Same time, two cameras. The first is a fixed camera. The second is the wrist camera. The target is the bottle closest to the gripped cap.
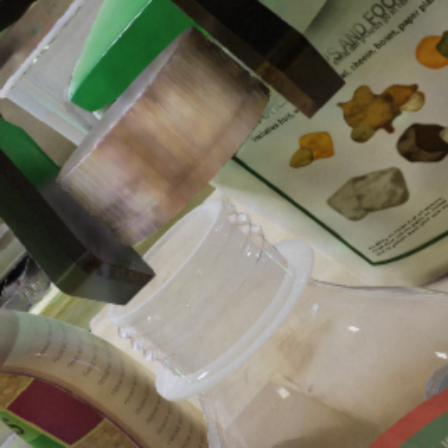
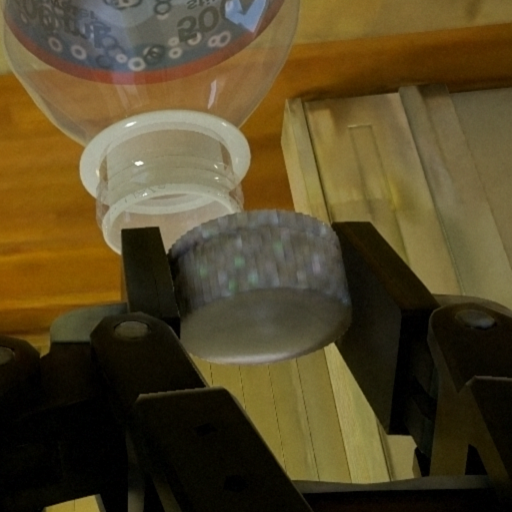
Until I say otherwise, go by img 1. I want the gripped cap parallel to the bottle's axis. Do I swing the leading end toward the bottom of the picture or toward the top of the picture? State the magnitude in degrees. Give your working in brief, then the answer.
Leading end at (194, 169)
10 mm back along its center line: (144, 125)
If it were straight, that would be at (144, 125)
The difference has a component of 0.0 px toward the bottom of the picture
At about 6.99 px/mm, that's 0.0 / 6.99 = 0.0 mm
Its back end leans asin(0.0 / 10) = 0° that way
=> 0 degrees
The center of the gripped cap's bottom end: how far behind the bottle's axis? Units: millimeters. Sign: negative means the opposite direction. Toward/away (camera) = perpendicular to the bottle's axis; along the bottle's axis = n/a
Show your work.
Img 1: leading end at (194, 169), bottle at (162, 259)
Img 2: leading end at (250, 255), bottle at (172, 229)
Let g be the gap along the axis, d the offset away from img 1's camera, and s the offset downward in img 1
s ≈ -13.1 mm
In img 1 it looks 5.5 mm out along the axis: 0.97 g + 0.23 d + 0.01 s = 5.5
In img 2 it looks 6.1 mm out along the axis: 0.85 g - 0.53 d + 0.01 s = 6.1
Solving: g = 6.2 mm, d = -1.8 mm
=> -1.8
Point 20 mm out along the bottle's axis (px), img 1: (65, 175)
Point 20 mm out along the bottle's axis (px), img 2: (183, 329)
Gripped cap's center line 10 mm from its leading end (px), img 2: (259, 305)
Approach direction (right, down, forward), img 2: [-0.04, -0.82, 0.57]
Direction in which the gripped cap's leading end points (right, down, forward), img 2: [-0.04, -0.82, 0.57]
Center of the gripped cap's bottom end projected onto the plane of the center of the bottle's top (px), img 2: (245, 225)
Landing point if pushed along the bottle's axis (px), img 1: (225, 196)
